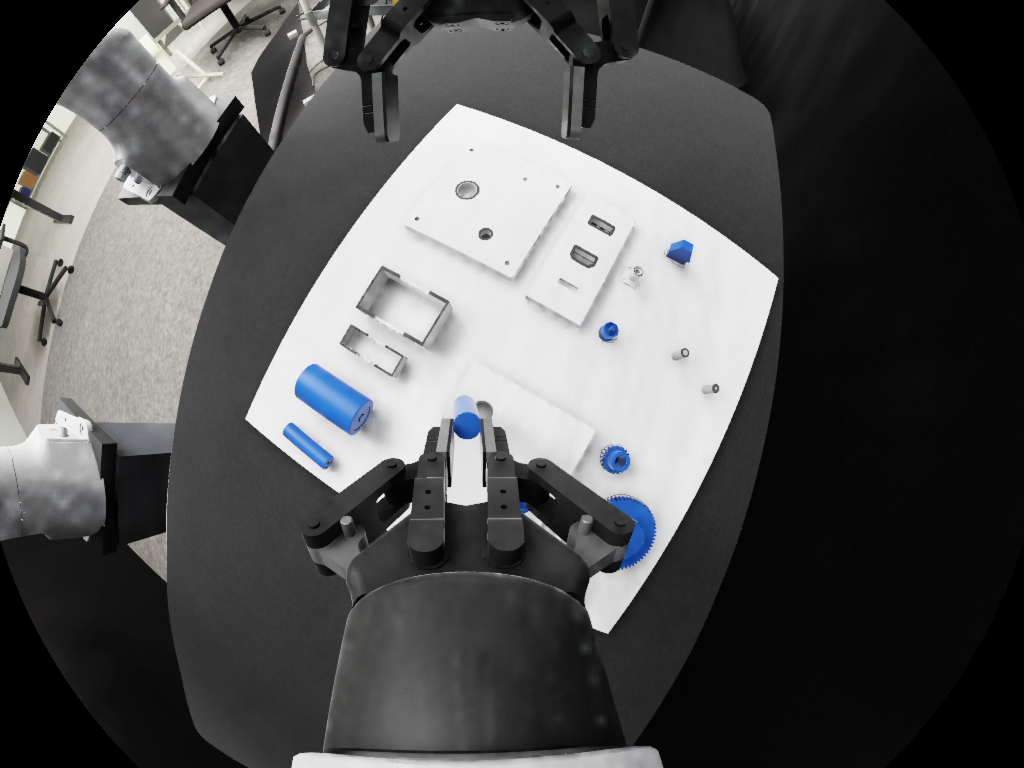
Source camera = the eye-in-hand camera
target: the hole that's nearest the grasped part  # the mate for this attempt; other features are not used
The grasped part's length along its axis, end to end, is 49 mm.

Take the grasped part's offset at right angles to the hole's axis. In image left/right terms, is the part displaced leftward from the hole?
Yes

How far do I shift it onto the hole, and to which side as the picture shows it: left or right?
10 mm to the right

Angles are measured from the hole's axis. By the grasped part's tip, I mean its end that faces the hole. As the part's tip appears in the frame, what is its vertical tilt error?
Tip tilted up

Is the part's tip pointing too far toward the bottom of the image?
No

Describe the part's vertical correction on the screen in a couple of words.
Move it down

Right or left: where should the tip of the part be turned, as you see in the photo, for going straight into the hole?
right

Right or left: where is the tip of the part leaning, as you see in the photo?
left

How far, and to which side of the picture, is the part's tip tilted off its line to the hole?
8° to the left
